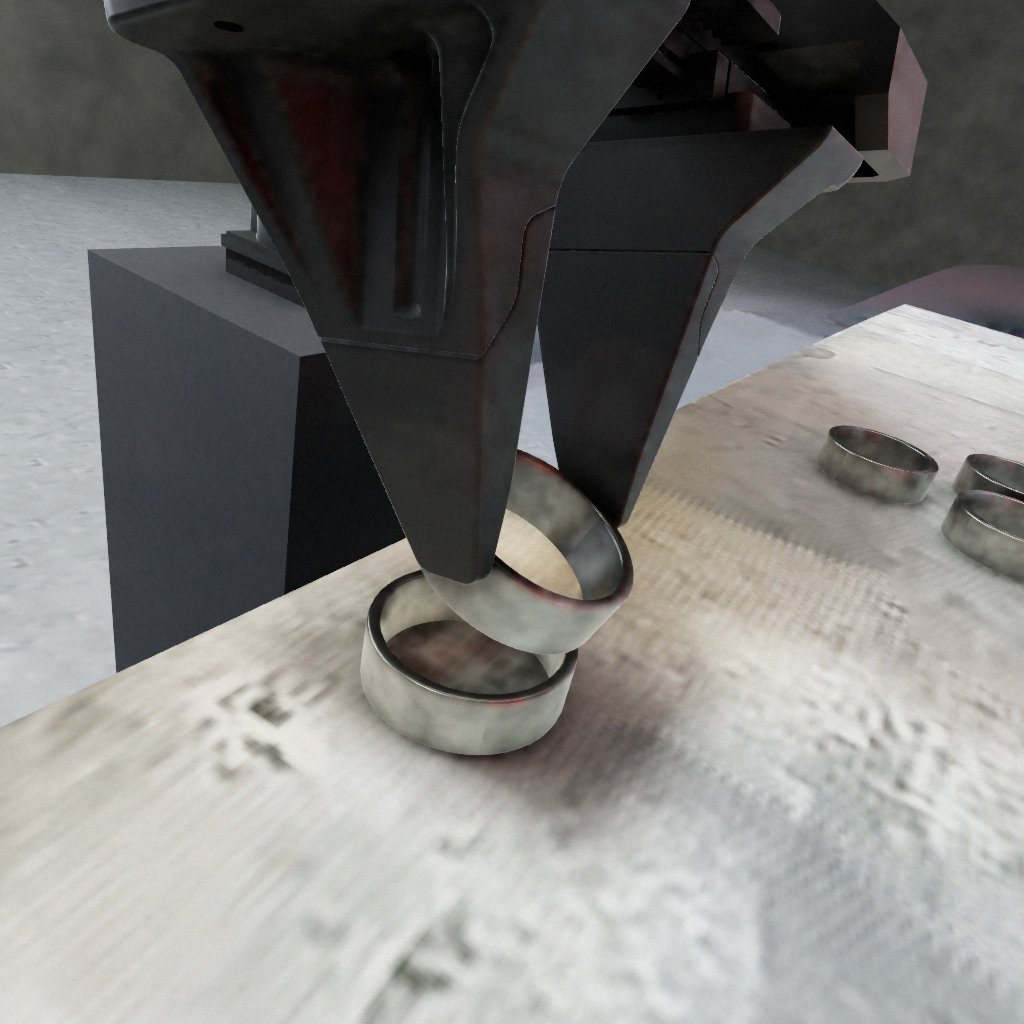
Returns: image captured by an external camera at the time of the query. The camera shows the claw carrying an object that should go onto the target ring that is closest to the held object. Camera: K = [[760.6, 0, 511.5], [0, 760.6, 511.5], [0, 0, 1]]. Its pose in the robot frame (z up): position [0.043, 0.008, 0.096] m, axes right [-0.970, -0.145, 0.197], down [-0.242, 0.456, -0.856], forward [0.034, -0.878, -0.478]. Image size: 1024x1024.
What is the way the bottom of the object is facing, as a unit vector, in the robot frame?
[0.36, -0.06, -0.93]
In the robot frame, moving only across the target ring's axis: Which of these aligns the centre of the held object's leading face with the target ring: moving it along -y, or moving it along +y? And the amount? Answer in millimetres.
3.7 mm +y
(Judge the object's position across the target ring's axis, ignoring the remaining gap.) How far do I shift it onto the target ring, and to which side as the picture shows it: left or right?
2.8 mm to the left
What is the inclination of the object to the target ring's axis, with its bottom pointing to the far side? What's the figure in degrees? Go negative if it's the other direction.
5
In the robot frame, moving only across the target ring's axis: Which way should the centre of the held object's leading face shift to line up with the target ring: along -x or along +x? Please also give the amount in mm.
2.7 mm +x
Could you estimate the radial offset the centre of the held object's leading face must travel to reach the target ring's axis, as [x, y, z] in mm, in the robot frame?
[2.7, 3.7, 0.0]
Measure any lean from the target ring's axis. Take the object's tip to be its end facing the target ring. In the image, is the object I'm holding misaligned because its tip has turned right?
No
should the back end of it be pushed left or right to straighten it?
left
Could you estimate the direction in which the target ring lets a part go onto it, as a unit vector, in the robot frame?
[0.00, 0.00, -1.00]
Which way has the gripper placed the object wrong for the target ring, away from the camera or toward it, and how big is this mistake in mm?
Away from the camera, 3.6 mm.
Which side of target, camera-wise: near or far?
Far.
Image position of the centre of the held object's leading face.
[505, 565]
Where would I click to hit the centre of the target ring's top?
[475, 625]
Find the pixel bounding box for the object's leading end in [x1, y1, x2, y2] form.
[408, 488, 594, 656]
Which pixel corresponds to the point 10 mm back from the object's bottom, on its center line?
[536, 527]
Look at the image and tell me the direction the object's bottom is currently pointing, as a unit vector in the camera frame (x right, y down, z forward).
[-0.52, 0.68, 0.51]
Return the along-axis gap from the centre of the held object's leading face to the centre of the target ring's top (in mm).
11.5
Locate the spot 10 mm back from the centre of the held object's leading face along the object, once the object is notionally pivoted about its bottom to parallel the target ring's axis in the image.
[516, 516]
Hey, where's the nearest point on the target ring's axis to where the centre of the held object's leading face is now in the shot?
[486, 573]
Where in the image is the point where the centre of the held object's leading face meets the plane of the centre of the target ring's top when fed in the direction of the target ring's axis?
[493, 617]
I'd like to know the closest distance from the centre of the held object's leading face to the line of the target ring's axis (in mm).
4.6
